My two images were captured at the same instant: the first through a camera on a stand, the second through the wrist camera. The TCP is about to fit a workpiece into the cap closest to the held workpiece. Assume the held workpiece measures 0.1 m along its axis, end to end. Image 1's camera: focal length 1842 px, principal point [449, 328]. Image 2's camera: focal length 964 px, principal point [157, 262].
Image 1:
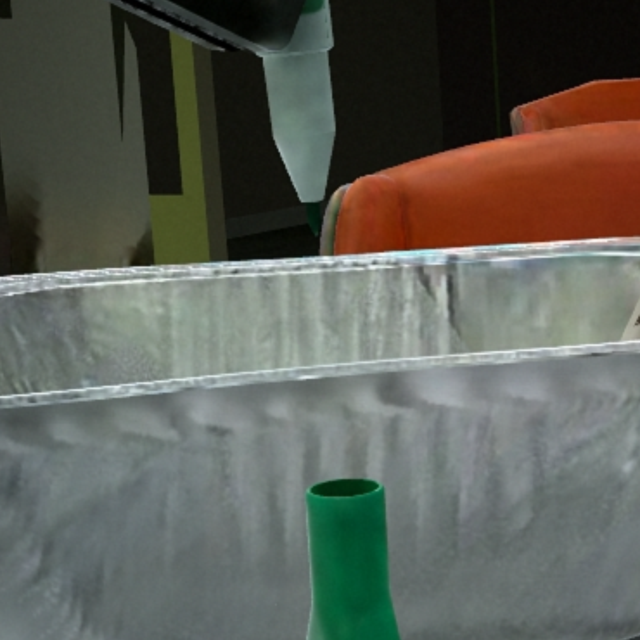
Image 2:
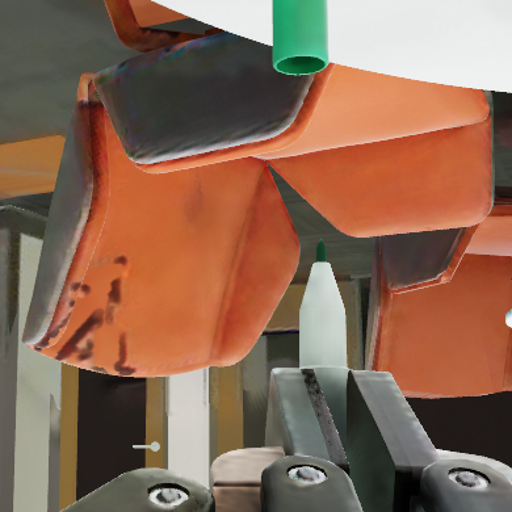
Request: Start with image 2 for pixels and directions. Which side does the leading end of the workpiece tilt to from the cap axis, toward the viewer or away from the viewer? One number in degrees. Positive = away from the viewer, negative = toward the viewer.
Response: +3.7
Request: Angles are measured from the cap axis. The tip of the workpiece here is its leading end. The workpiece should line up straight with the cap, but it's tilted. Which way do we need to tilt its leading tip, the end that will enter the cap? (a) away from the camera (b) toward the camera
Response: b
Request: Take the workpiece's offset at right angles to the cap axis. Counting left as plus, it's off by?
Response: -3.3 mm
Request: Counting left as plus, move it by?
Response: 3.3 mm
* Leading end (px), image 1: [316, 237]
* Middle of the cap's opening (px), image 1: [344, 488]
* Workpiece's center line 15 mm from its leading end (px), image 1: [303, 126]
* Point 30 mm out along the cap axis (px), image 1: [330, 268]
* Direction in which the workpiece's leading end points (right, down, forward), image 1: [0.10, 0.97, 0.21]
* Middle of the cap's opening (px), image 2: [300, 65]
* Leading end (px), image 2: [320, 237]
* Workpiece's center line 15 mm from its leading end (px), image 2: [322, 316]
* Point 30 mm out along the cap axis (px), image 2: [302, 217]
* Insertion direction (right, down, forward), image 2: [0.01, -0.98, 0.18]
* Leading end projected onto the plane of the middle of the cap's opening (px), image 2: [317, 65]
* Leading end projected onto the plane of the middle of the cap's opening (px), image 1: [332, 483]
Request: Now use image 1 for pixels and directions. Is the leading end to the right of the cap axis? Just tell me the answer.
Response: No
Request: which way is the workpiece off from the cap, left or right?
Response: left
